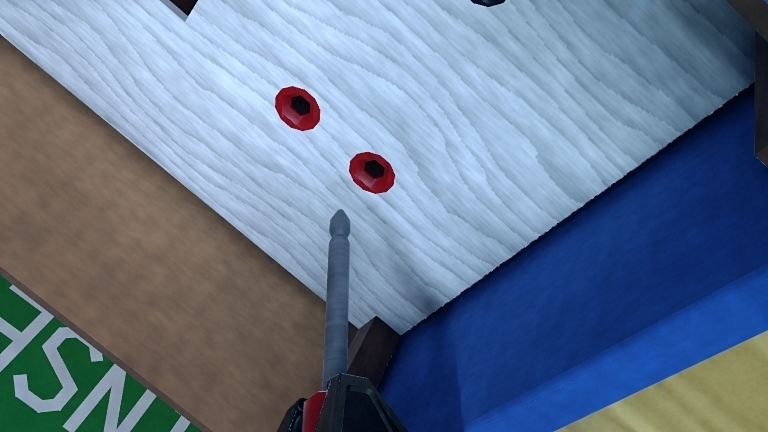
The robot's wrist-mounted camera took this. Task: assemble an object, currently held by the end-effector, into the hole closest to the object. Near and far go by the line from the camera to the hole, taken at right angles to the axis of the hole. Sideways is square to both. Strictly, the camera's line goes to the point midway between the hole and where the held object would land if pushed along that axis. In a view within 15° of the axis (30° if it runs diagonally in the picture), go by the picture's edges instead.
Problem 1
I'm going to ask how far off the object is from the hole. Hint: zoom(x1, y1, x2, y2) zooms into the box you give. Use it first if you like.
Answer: zoom(180, 50, 450, 320)
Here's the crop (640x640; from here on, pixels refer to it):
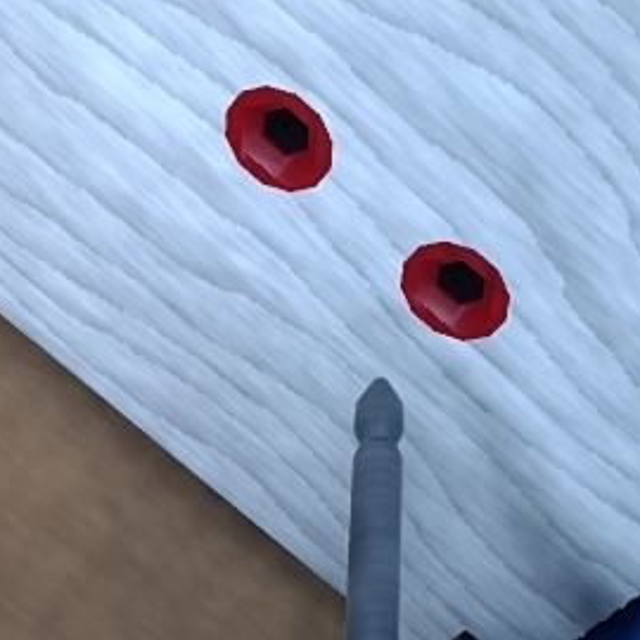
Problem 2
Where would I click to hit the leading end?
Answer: [380, 383]
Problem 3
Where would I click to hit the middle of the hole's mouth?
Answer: [455, 292]
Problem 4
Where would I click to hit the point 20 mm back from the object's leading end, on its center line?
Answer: [373, 588]
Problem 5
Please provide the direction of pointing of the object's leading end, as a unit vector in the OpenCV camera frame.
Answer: [-0.01, -0.77, 0.64]
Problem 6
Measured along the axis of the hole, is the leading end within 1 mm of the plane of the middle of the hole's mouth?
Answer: No
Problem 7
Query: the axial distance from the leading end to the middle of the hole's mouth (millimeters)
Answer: 15 mm
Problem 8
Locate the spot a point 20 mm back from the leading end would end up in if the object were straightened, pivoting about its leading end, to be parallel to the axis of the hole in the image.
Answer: [276, 537]
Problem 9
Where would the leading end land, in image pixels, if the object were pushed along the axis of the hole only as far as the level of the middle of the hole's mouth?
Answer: [447, 282]
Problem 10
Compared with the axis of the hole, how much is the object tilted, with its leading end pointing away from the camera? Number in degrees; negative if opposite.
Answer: -2
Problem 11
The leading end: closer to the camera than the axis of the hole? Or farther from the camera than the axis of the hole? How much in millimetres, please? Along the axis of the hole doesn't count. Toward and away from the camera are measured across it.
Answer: 0 mm
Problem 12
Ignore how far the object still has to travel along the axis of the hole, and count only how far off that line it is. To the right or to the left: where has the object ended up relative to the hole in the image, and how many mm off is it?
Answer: To the left, 1 mm
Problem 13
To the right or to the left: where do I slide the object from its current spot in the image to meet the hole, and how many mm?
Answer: To the right, 1 mm
